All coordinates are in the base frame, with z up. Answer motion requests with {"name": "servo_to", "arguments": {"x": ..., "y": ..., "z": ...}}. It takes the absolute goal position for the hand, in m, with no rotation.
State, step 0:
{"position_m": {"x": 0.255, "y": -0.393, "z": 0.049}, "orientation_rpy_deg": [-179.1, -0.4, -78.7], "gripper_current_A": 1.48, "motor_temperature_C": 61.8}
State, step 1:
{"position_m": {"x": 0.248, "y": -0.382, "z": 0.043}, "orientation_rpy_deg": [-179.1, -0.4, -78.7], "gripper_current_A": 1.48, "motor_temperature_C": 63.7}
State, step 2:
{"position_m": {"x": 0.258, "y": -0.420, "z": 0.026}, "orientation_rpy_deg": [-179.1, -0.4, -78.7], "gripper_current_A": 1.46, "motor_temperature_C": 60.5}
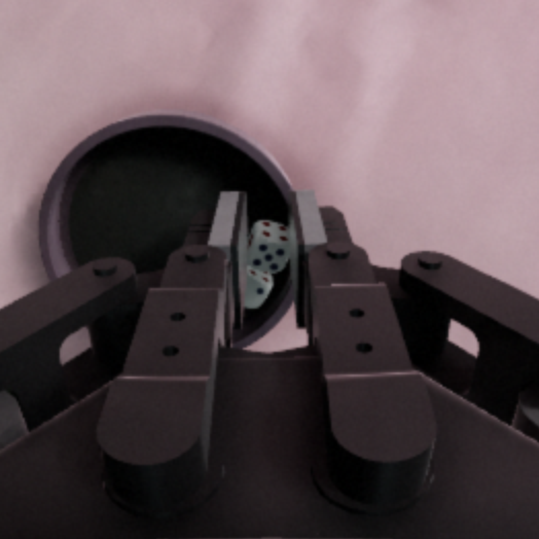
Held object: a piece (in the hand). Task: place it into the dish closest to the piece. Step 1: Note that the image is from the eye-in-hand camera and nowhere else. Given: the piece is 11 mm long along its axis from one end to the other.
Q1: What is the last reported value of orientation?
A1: [-179.1, -0.4, -78.7]

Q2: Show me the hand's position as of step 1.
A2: {"x": 0.248, "y": -0.382, "z": 0.043}

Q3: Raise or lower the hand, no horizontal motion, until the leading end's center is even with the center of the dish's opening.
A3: {"name": "servo_to", "arguments": {"x": 0.258, "y": -0.420, "z": 0.022}}

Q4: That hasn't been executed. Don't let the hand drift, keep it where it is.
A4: {"name": "servo_to", "arguments": {"x": 0.258, "y": -0.420, "z": 0.026}}
